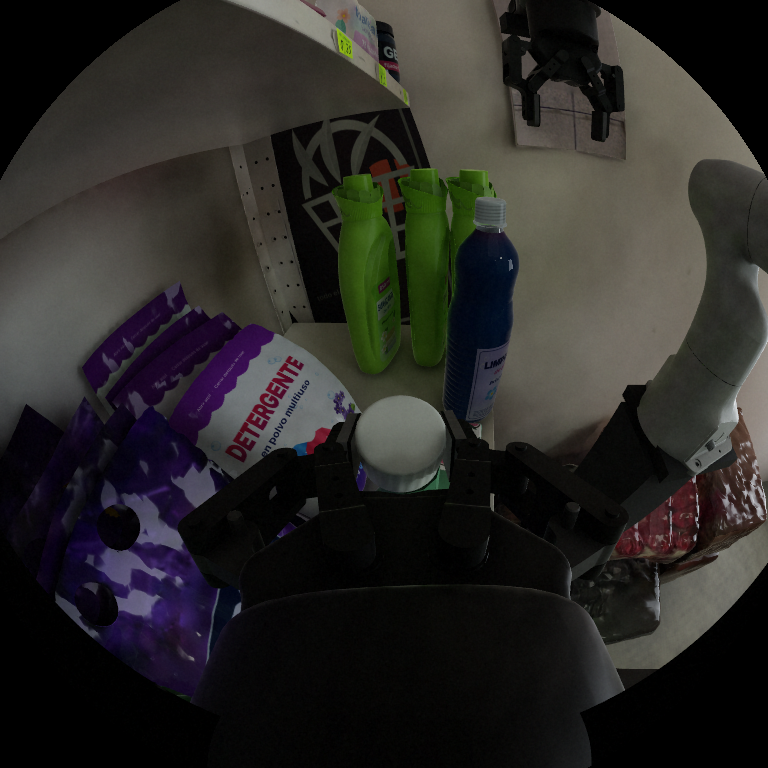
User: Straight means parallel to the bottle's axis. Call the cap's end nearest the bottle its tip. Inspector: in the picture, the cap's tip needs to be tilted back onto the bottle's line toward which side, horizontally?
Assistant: Right
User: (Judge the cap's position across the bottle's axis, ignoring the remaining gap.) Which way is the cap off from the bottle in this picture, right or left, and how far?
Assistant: Left, 3.0 mm
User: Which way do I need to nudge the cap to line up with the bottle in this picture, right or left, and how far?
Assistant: Right, 3.0 mm
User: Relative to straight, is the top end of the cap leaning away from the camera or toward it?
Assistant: It leans 13 degrees toward the camera.
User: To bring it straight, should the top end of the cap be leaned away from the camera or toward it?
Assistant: Lean it 13 degrees away from the camera.
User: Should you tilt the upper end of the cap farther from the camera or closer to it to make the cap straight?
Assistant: farther
